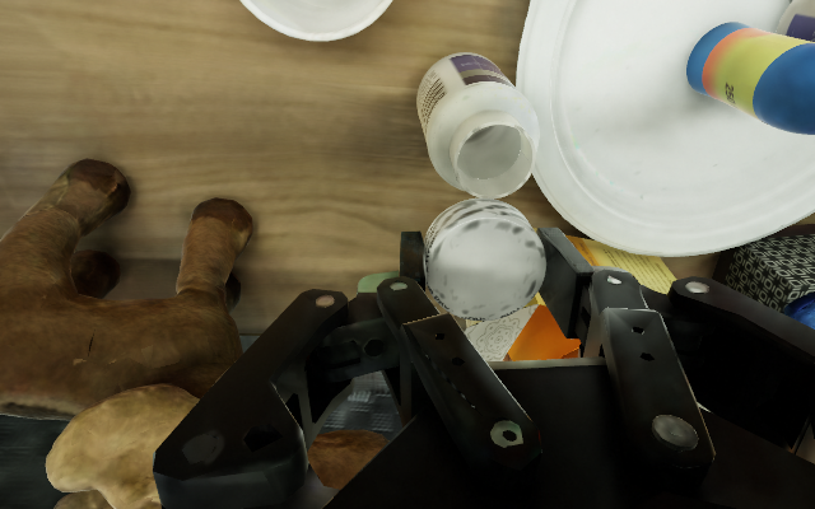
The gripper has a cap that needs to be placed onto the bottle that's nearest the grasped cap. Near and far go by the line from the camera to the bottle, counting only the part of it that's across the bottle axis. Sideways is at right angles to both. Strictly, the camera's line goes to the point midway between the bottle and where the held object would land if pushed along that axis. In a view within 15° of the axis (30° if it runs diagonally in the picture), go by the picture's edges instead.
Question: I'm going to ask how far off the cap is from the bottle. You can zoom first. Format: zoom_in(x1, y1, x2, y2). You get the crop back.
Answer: zoom_in(320, 90, 600, 370)
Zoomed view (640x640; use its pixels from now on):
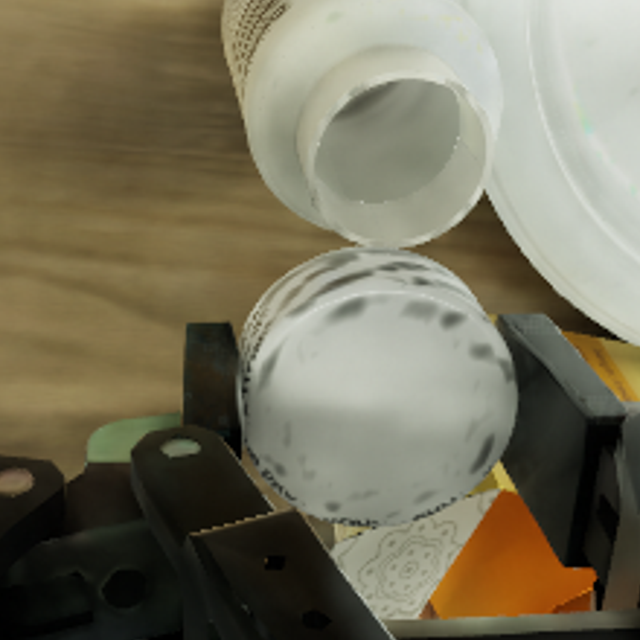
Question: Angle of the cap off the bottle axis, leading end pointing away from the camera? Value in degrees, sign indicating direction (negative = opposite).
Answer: +9
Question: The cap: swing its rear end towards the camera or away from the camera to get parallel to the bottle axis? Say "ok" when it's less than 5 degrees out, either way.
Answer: away
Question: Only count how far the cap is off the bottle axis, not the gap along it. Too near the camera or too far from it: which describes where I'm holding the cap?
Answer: Too far from it.
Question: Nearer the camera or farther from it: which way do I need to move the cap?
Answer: Nearer the camera.
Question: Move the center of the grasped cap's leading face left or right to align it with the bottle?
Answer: right
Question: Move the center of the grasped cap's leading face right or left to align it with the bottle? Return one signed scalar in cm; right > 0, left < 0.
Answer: +1.8
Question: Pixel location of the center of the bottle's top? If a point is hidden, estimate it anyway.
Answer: (400, 164)
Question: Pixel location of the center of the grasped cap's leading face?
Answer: (361, 361)
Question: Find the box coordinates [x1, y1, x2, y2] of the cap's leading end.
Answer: [236, 243, 487, 470]
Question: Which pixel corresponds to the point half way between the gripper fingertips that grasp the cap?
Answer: (358, 370)
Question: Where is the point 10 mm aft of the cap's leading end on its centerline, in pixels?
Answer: (372, 390)
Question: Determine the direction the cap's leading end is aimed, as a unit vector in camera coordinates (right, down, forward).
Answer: [-0.02, -0.43, 0.90]
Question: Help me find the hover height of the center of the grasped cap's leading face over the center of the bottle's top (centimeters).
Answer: 2.7
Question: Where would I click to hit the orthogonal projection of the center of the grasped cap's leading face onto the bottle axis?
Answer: (440, 239)
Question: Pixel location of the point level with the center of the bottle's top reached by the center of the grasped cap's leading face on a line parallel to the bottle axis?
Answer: (332, 276)
